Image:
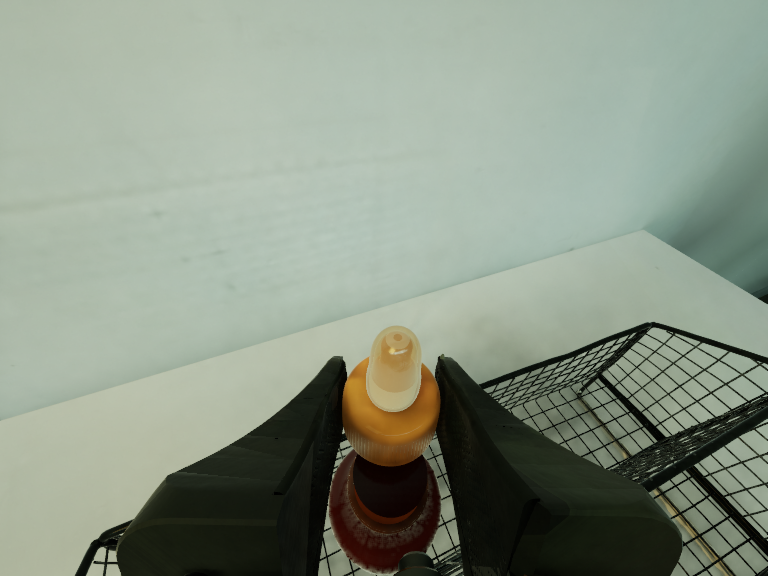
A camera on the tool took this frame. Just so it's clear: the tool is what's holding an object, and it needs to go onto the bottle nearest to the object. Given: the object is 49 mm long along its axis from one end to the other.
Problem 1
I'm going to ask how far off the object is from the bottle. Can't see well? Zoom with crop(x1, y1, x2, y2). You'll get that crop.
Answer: crop(210, 270, 500, 560)
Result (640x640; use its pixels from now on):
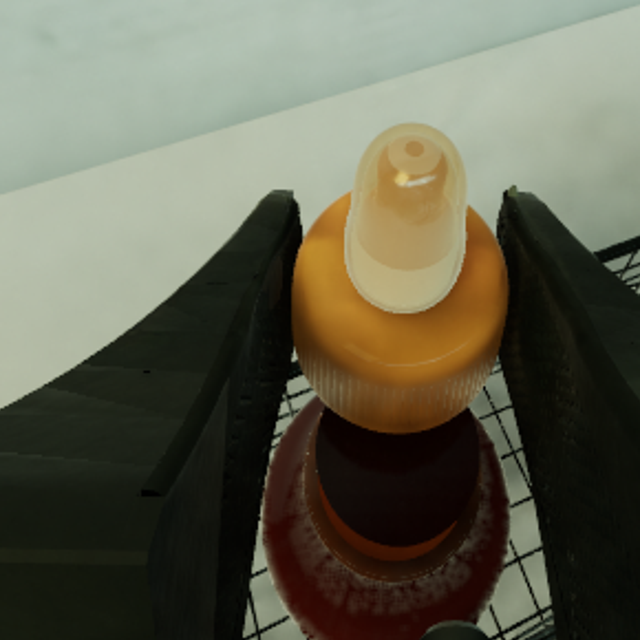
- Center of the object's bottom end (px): [396, 319]
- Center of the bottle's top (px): [397, 444]
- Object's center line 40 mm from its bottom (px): [406, 179]
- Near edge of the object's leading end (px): [383, 434]
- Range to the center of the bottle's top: 11.7 cm

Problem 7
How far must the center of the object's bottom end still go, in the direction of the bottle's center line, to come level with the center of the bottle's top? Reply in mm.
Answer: Can't tell exactly from nearly end-on: about 1 to 14 mm. A side view would help.
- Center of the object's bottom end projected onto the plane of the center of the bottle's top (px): [394, 334]
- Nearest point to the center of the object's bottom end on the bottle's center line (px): [399, 432]

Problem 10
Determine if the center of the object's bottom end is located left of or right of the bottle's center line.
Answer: Left

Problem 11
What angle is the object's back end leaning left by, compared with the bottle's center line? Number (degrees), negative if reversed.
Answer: 0

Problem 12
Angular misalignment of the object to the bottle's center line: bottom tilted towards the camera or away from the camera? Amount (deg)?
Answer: Towards, 1°

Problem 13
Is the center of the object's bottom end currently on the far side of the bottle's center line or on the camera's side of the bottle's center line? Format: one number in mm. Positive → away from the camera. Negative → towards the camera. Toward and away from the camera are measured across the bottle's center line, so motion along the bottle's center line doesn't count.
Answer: 15.8
